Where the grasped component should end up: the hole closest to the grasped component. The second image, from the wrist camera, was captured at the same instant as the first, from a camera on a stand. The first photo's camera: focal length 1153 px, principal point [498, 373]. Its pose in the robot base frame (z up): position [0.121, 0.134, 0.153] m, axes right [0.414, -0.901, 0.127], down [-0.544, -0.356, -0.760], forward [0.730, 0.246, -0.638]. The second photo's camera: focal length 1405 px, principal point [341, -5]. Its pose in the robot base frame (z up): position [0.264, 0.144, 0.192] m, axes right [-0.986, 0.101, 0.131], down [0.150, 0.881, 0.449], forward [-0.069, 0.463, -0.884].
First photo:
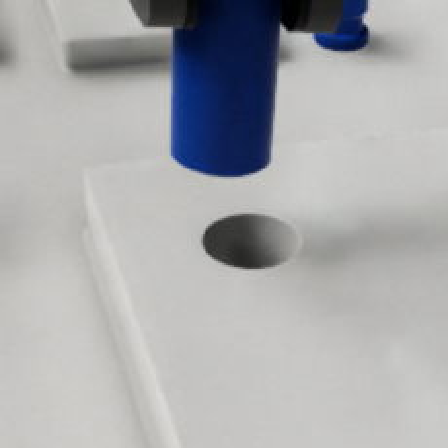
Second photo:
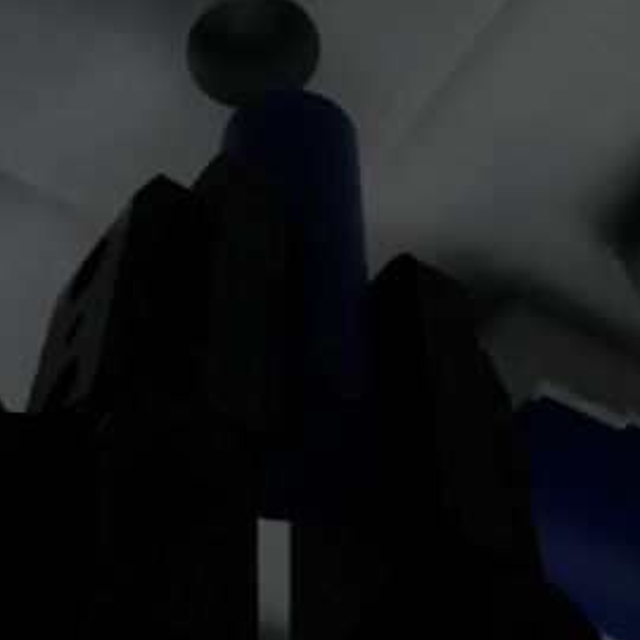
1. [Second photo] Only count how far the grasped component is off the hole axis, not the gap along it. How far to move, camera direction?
4 mm toward the camera.
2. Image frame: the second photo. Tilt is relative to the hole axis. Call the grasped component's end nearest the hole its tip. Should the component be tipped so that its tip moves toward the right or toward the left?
Its tip should move toward the left.
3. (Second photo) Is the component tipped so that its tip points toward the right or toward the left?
Its tip points toward the right.
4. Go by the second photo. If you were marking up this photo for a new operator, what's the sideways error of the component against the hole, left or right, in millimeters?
Right, 2 mm
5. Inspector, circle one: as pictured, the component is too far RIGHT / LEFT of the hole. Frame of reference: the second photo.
Right
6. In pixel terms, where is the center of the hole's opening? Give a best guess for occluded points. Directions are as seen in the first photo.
[251, 240]
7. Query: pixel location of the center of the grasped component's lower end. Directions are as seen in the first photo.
[221, 156]
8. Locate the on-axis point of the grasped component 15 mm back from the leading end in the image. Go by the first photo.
[225, 69]
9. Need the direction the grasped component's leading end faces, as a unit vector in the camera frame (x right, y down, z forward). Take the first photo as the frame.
[-0.18, 0.80, 0.57]
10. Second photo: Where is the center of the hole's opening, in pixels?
[253, 51]
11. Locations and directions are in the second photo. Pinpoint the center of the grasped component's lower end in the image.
[289, 146]
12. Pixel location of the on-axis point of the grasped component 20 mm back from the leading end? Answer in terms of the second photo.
[289, 250]
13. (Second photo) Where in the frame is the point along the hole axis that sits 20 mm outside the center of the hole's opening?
[266, 136]
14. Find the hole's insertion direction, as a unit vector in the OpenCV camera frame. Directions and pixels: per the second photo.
[-0.13, -0.45, 0.88]
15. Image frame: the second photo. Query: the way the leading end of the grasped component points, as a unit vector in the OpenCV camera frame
[-0.03, -0.45, 0.89]
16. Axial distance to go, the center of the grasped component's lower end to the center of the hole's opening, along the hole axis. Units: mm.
16 mm
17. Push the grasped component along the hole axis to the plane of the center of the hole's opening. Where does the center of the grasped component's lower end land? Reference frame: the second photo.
[277, 76]
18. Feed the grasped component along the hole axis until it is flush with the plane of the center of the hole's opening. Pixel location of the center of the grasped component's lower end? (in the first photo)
[223, 239]
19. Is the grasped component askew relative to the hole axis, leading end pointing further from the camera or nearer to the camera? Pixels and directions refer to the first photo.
Nearer
